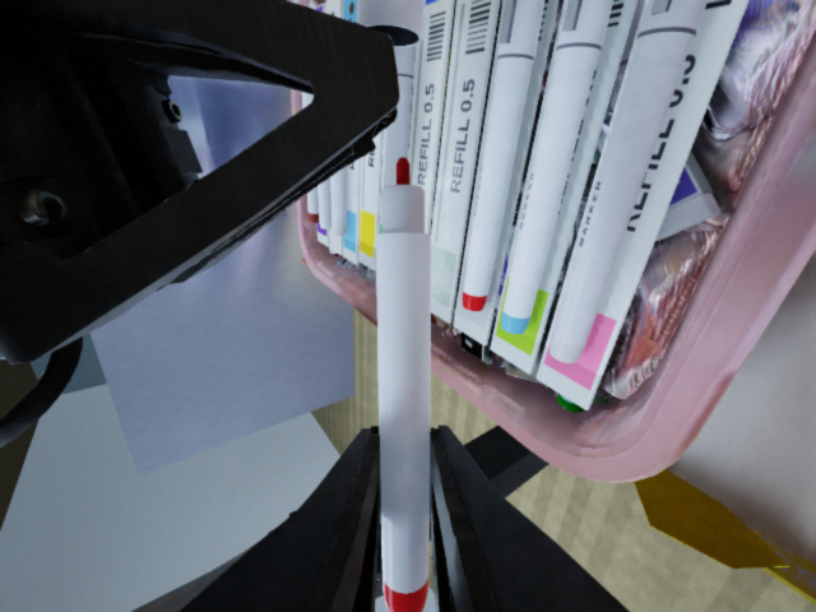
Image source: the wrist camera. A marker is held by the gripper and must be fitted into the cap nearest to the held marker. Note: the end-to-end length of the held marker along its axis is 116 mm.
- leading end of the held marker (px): (403, 157)
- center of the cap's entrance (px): (390, 36)
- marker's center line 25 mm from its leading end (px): (403, 264)
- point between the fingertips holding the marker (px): (405, 446)
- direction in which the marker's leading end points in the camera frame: [0.00, -0.99, -0.12]
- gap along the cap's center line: 22.0 mm
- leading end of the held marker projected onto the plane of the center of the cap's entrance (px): (408, 43)
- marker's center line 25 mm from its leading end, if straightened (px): (397, 261)

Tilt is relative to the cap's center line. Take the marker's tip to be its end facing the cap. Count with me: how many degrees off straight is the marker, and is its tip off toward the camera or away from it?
15.0 degrees, away from the camera.

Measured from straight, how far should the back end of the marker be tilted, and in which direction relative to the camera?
15.0°, away from the camera

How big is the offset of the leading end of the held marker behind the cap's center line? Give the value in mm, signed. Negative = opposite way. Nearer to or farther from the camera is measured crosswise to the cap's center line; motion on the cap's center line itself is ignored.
3.5

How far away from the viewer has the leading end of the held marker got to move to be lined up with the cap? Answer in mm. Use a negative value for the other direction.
-3.5
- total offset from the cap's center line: 5.2 mm
